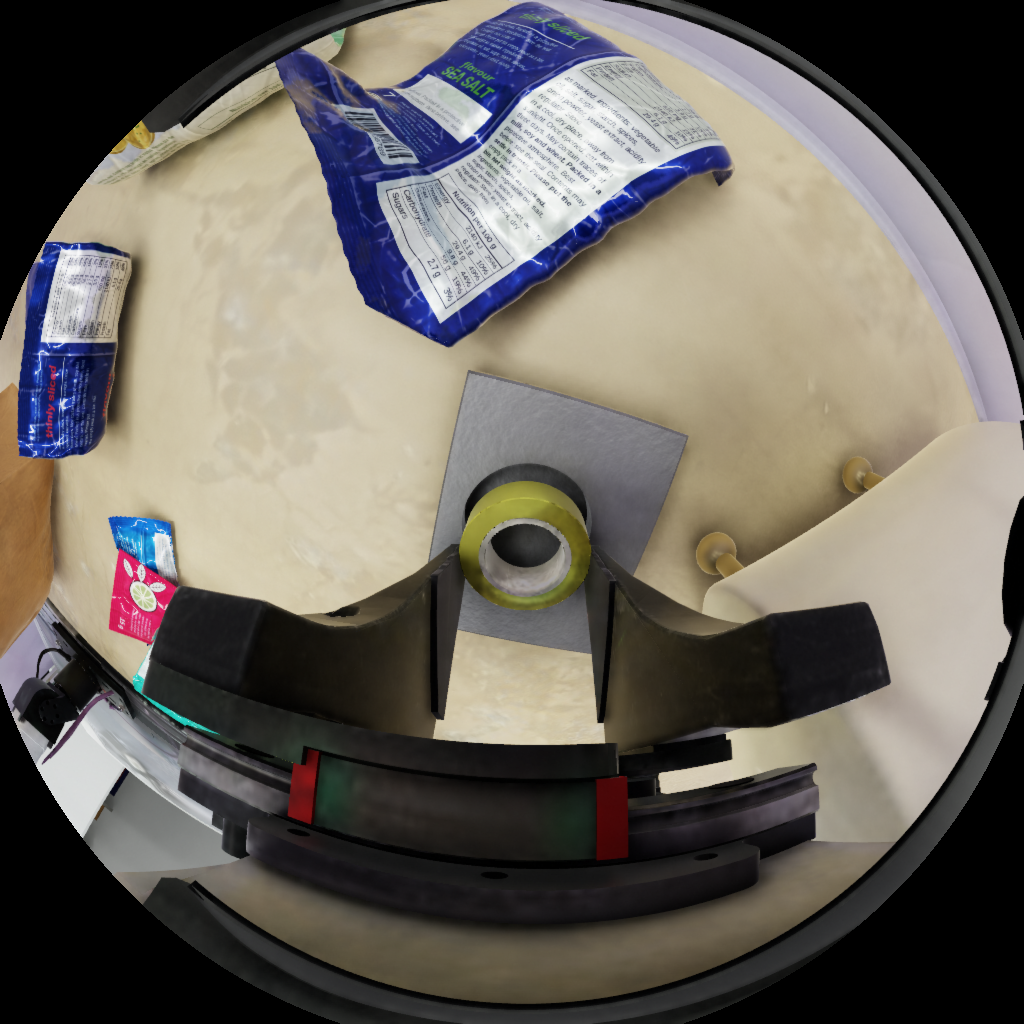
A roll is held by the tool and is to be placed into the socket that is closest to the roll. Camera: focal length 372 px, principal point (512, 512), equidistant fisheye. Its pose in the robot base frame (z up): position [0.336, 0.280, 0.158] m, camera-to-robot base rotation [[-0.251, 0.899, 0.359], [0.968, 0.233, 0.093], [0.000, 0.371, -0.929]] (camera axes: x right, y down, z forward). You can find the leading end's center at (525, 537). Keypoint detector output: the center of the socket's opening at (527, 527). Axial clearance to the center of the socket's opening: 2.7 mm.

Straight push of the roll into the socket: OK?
No. Swing the roll's tail end 3° right and 3° toward the camera, pivoting on its leading end. Move the roll 3.3 mm toward the camera. Then guide it straight in.
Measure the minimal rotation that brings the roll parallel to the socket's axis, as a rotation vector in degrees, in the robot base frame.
[-2, -4, 0]
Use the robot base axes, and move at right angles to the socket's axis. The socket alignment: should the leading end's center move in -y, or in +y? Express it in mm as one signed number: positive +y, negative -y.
-0.3
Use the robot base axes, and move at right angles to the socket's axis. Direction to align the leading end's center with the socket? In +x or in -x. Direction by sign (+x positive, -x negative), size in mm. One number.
-3.4
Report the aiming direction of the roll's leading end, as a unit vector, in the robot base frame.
[-0.06, 0.04, -1.00]
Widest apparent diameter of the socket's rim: 130 px
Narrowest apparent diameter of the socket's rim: 118 px
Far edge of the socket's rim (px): (531, 582)
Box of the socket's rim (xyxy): [462, 463, 591, 582]
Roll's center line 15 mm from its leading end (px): (525, 557)
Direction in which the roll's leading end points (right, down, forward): [0.05, -0.42, 0.91]
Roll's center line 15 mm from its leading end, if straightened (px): (527, 555)
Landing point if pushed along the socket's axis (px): (525, 534)
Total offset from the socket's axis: 3.4 mm
